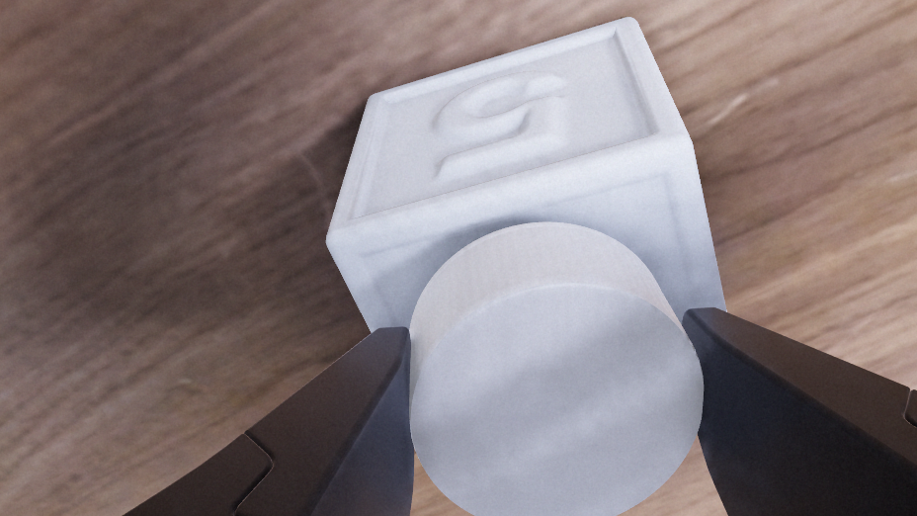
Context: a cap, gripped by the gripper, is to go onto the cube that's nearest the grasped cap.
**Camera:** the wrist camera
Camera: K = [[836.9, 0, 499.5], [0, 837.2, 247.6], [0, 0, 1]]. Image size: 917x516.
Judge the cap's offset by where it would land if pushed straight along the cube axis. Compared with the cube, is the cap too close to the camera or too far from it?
Too close
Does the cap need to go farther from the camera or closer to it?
Farther from the camera, by 5.6 mm.
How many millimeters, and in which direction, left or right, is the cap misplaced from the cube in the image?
1.8 mm, left
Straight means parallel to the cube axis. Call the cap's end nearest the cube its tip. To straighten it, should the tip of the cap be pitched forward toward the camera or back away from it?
The tip should be pitched forward toward the camera.
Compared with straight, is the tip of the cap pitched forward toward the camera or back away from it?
The tip is pitched back away from the camera.
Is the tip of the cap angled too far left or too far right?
Too far left
